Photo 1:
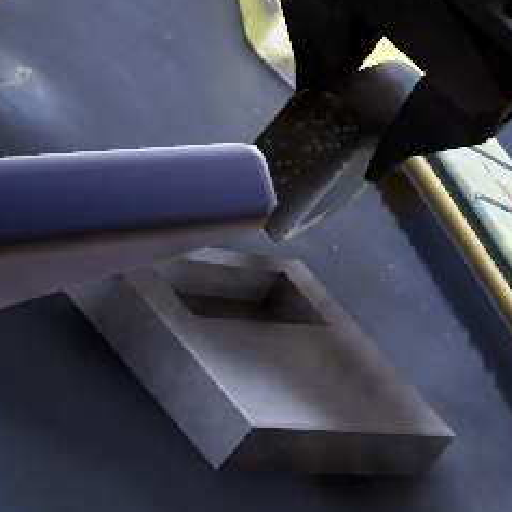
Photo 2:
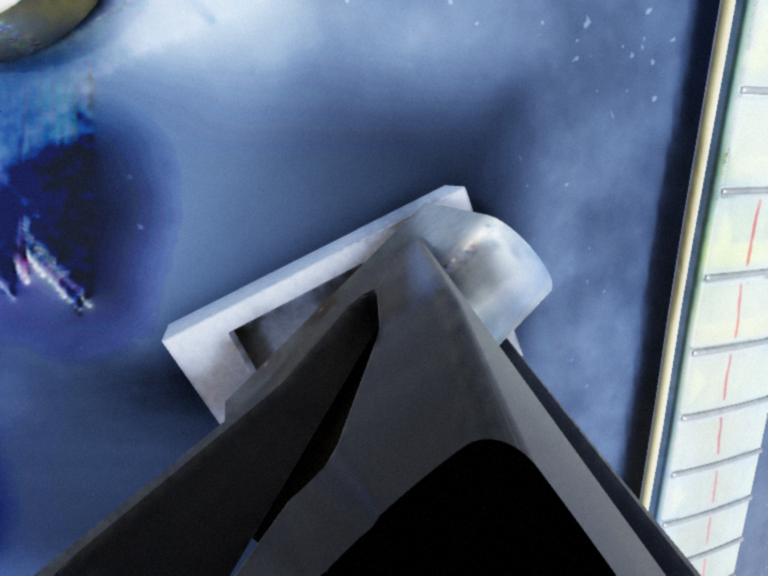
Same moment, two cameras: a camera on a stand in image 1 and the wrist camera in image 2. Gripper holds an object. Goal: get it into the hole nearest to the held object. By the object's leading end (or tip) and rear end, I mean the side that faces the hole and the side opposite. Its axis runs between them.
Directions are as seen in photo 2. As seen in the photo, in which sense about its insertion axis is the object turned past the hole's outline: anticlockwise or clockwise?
anticlockwise
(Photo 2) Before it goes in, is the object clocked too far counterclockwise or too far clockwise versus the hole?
counterclockwise
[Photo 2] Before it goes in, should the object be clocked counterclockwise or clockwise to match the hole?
clockwise
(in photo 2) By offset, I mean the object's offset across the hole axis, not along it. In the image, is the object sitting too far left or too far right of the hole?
Left
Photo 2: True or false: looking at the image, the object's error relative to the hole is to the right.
False
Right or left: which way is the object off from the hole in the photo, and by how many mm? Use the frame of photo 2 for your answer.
Left, 5 mm
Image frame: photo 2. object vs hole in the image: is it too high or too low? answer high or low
high
